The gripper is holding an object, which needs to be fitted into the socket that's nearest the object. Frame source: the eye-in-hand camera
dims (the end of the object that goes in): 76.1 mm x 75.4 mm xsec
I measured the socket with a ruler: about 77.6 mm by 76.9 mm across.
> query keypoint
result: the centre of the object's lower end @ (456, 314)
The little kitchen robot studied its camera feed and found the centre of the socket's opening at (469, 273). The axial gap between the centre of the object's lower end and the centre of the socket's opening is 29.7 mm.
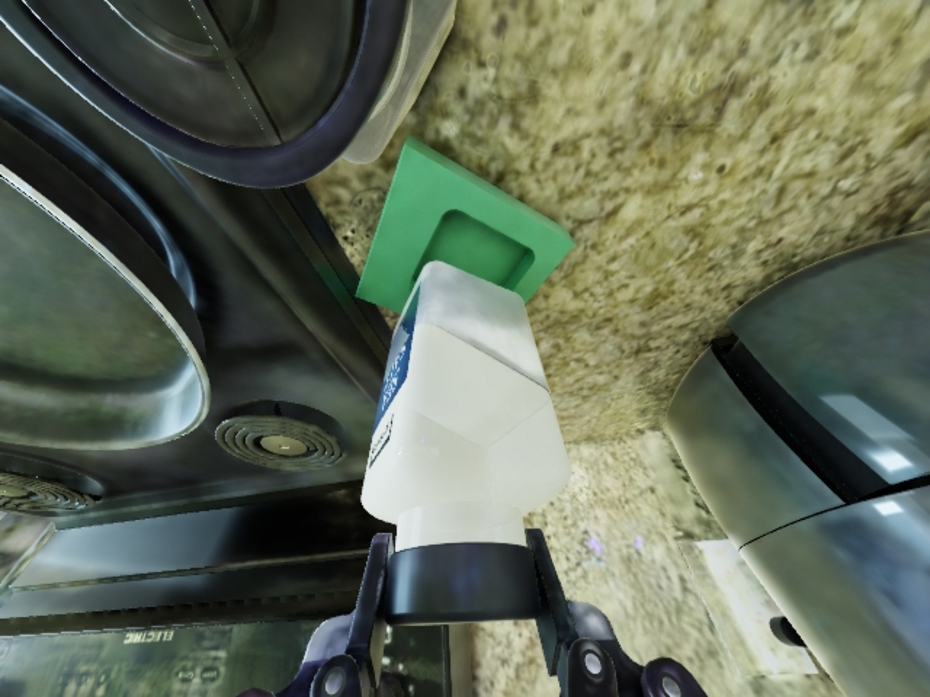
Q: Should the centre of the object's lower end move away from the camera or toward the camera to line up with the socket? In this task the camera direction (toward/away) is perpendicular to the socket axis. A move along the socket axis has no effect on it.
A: toward

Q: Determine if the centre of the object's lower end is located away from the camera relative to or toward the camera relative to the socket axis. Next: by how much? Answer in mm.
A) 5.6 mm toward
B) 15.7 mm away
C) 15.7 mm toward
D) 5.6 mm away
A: B

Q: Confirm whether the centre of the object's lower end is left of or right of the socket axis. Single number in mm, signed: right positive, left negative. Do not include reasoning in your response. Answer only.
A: -11.9

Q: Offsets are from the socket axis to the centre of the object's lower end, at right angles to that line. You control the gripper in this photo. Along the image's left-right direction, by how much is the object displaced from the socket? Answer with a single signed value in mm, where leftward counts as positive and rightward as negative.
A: +11.9 mm

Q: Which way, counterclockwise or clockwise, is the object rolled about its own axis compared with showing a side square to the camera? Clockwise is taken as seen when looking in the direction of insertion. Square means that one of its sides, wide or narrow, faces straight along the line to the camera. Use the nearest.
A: clockwise
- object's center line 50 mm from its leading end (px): (458, 366)
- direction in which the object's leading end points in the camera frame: [-0.04, -0.73, 0.69]
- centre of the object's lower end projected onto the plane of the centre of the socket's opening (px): (455, 291)
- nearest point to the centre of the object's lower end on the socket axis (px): (472, 296)
